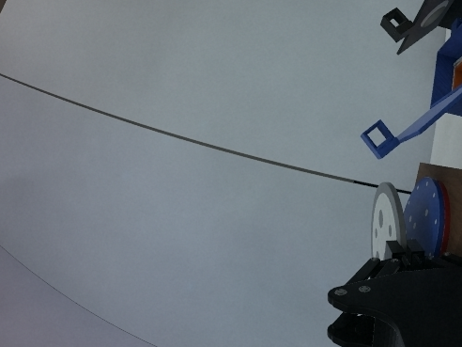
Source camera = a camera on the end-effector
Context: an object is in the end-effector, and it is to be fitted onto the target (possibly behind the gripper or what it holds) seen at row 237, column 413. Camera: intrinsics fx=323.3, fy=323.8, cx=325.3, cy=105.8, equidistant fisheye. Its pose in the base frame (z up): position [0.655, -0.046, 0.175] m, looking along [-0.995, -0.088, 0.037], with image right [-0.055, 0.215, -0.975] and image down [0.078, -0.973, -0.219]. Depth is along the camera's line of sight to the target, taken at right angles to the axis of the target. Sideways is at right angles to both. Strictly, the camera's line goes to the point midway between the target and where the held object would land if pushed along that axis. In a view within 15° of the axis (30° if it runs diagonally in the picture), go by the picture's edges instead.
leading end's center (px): x=388, y=244
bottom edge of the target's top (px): x=400, y=297
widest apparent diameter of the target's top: 124 px
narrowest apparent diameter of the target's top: 39 px
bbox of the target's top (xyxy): [393, 177, 438, 298]
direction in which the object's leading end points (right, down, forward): [1.00, 0.02, 0.05]
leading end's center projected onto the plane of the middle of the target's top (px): x=411, y=247
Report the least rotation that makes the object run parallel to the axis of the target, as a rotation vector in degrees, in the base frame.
[-11, -6, 0]
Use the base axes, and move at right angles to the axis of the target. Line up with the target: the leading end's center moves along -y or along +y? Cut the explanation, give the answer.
+y
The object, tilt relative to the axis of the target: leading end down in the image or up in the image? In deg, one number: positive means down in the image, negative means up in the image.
-13
